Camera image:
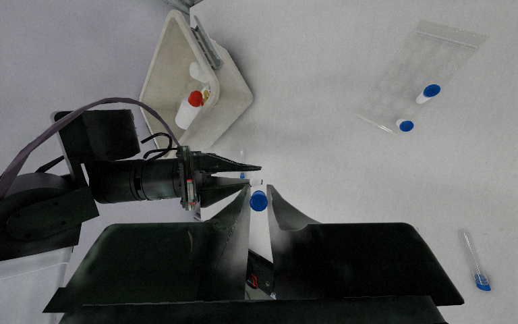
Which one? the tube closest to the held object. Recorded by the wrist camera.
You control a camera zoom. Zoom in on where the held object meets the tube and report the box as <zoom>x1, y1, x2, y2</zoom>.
<zoom>210, 140, 310, 240</zoom>
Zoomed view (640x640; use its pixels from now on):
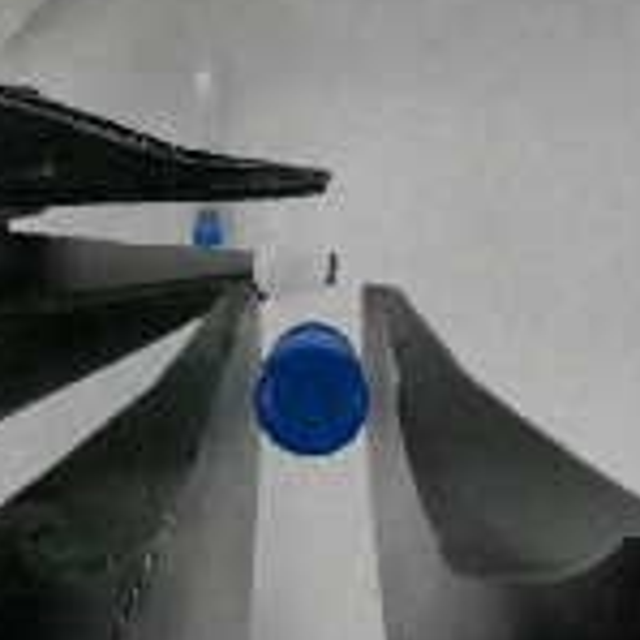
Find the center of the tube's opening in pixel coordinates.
(291, 268)
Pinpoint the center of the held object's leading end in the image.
(313, 361)
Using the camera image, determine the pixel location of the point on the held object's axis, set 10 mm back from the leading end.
(312, 384)
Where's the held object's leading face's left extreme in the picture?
(270, 361)
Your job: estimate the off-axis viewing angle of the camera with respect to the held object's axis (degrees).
15.4
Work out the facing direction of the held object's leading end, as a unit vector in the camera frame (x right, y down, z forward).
[0.01, -0.07, 1.00]
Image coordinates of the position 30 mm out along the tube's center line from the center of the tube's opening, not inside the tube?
(282, 310)
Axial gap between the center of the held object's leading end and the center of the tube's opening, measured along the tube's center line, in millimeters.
Hard to tell from nearly end-on: roughly 29 to 47 mm. A side view would settle it.
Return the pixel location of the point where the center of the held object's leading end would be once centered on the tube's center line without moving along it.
(280, 316)
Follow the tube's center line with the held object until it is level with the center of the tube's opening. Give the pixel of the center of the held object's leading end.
(317, 305)
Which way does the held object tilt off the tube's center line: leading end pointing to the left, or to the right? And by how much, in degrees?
0.3° left
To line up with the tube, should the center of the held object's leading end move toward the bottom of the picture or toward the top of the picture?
up
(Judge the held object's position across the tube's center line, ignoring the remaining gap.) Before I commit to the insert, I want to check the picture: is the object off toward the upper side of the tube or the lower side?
It's off toward the lower side in the picture.
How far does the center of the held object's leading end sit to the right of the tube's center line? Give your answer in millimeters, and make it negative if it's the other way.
4.1
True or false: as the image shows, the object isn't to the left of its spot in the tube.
True
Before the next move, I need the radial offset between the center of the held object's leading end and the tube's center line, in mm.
7.1
